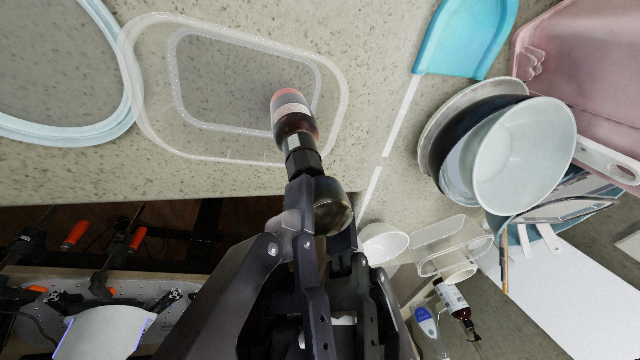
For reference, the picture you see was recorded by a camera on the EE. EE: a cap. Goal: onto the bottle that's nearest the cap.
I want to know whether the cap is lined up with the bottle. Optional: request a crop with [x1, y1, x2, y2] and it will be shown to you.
[260, 140, 360, 240]
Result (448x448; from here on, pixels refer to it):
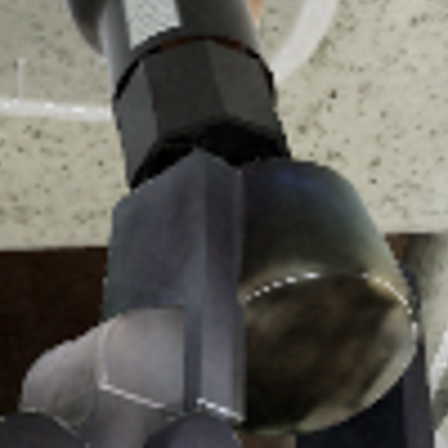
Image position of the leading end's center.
(263, 243)
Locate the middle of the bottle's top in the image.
(216, 183)
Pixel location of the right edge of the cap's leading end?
(365, 210)
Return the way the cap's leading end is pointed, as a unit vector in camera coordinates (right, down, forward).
[-0.26, -0.59, 0.76]
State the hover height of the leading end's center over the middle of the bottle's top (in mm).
11.9 mm
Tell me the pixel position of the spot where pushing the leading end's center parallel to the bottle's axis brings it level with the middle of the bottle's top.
(248, 193)
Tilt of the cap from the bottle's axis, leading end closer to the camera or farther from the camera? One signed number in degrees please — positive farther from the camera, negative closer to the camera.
2
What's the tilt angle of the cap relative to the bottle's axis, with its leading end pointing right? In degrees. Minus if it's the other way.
-4
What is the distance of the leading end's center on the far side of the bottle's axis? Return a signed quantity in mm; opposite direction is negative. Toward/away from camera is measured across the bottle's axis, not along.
4.1
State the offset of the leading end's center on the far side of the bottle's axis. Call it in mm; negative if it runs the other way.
4.1
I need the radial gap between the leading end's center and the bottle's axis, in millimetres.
6.3 mm
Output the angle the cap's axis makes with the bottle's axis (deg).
4°
